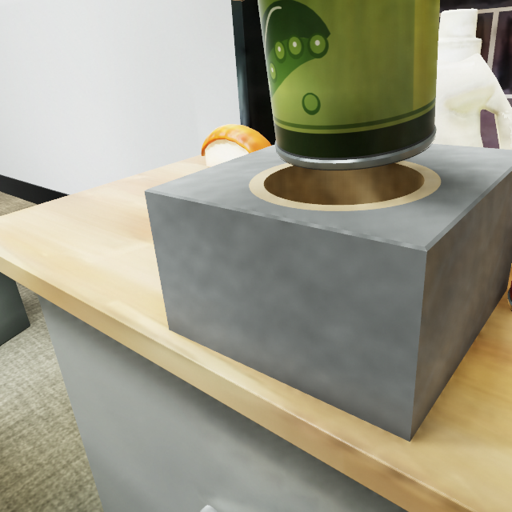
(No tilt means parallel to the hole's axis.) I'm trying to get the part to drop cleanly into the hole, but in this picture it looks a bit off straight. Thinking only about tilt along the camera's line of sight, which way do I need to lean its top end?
Away from the camera
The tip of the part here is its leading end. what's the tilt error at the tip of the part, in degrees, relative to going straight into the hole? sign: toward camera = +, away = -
-7°
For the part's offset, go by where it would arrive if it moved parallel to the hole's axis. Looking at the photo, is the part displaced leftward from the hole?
No
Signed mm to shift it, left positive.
3.1 mm
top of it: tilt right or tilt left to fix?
right
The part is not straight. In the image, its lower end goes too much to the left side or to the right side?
right
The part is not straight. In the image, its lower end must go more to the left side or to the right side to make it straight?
left
